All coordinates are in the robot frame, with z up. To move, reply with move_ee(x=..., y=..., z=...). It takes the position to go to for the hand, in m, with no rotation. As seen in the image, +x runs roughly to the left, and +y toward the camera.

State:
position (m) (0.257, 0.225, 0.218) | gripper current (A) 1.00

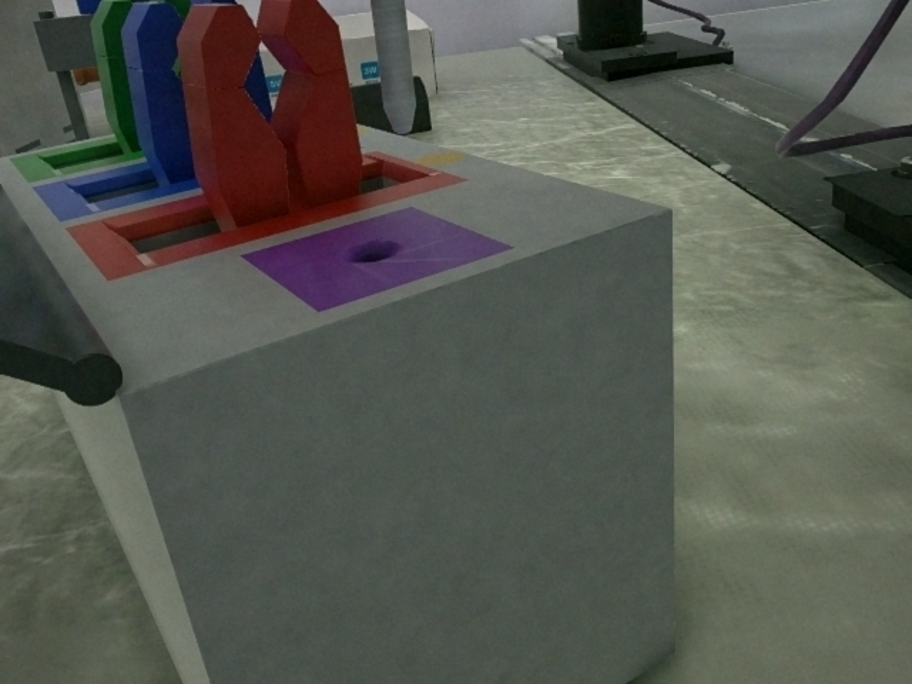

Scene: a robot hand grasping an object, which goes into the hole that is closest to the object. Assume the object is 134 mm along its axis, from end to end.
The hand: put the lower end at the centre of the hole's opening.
move_ee(x=0.265, y=0.226, z=0.199)

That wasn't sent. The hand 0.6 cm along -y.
move_ee(x=0.257, y=0.219, z=0.218)

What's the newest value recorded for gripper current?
1.00 A
